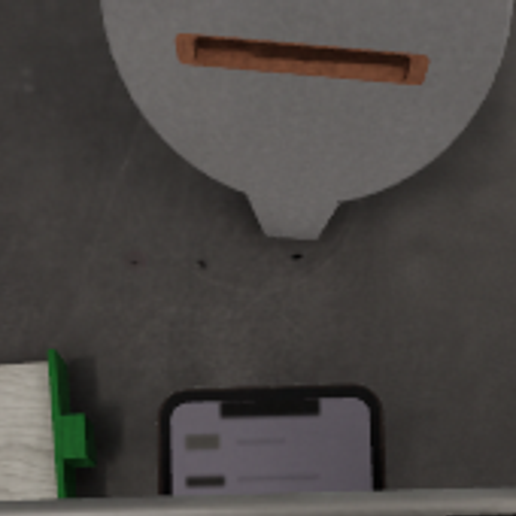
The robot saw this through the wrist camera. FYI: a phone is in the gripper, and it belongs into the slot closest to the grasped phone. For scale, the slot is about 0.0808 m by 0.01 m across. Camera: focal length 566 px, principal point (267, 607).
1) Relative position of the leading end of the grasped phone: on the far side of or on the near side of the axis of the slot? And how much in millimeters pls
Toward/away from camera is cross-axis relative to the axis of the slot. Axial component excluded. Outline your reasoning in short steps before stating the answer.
Leading end at (269, 389), slot at (301, 59)
Gap along the axis ≈ 127.4 mm
Pushed straight in, it lands at (301, 47)
Its miss has a component of 12.5 px to the near side
Scale that way ≈ 2.75 px/mm
Offset = 12.5 / 2.75 = 4.5 mm
Answer: near side, 4.5 mm

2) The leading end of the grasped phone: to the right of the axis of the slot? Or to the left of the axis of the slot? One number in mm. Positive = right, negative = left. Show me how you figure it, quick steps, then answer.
Leading end at (269, 389), slot at (301, 59)
Gap along the axis ≈ 127.4 mm
Pushed straight in, it lands at (301, 47)
Its miss has a component of 1.6 px left
Scale that way ≈ 2.71 px/mm
Offset = 1.6 / 2.71 = 0.6 mm
Answer: -0.6

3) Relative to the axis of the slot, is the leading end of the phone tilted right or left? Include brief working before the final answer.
Leading end at (269, 389)
30 mm back along its center line: (271, 472)
If it were straight, that would be at (261, 472)
The difference has a component of 9.8 px right
At about 2.82 px/mm, that's 9.8 / 2.82 = 3.5 mm
Its tail end leans asin(3.5 / 30) = 7° that way, so its leading end points left
Answer: left

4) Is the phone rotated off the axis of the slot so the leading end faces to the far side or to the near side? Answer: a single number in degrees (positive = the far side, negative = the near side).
1

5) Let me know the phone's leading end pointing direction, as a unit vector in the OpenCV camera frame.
[-0.03, -1.00, 0.05]
